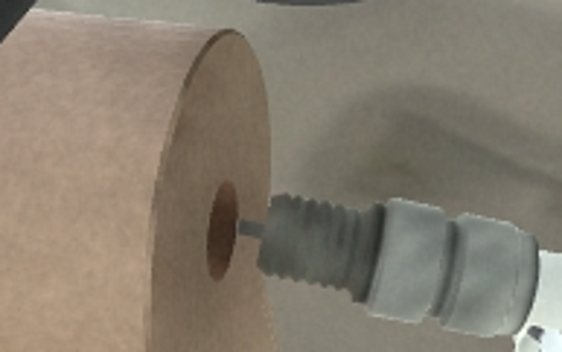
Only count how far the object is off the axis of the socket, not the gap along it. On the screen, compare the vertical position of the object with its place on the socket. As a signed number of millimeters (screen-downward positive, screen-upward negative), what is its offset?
-0.9 mm
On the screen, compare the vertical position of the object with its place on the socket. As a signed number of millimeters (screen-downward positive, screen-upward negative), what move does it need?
+0.9 mm
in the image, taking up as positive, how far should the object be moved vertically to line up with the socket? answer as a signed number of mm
-0.9 mm
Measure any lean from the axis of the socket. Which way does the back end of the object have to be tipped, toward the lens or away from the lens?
Toward the lens
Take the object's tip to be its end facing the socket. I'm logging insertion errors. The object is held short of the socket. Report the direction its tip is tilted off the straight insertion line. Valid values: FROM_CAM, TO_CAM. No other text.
TO_CAM
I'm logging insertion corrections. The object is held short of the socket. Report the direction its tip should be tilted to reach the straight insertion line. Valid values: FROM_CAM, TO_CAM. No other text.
FROM_CAM
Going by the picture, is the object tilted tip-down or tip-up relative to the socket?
tip-up
